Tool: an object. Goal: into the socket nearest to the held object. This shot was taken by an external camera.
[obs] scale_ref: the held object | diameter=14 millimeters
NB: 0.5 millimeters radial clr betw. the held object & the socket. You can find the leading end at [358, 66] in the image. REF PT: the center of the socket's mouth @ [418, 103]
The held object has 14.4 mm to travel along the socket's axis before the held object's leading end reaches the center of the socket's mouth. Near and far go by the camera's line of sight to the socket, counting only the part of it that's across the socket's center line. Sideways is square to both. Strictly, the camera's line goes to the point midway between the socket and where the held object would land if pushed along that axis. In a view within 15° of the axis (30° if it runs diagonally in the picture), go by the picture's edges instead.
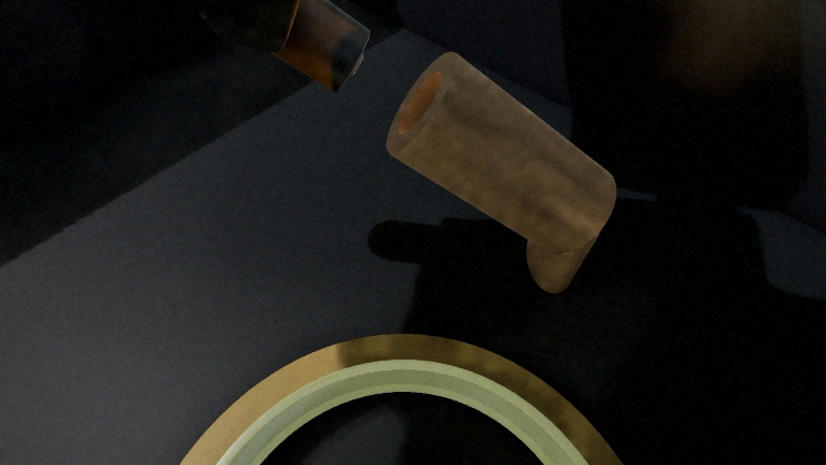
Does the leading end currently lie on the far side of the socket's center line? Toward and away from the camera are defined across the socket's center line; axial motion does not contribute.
yes
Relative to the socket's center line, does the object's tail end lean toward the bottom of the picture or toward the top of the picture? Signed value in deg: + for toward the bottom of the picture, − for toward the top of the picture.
0.8
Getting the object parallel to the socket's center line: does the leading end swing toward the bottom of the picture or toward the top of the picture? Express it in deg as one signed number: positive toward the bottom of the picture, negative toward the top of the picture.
0.8
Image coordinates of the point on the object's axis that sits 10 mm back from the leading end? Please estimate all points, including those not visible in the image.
[313, 36]
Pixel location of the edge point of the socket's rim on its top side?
[439, 71]
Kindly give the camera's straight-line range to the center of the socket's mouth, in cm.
10.1 cm
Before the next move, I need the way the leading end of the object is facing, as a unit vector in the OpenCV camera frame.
[0.82, 0.44, 0.36]
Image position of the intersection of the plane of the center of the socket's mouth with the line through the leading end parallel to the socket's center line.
[415, 105]
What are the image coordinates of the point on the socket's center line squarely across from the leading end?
[361, 63]
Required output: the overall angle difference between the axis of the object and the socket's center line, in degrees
2.3°
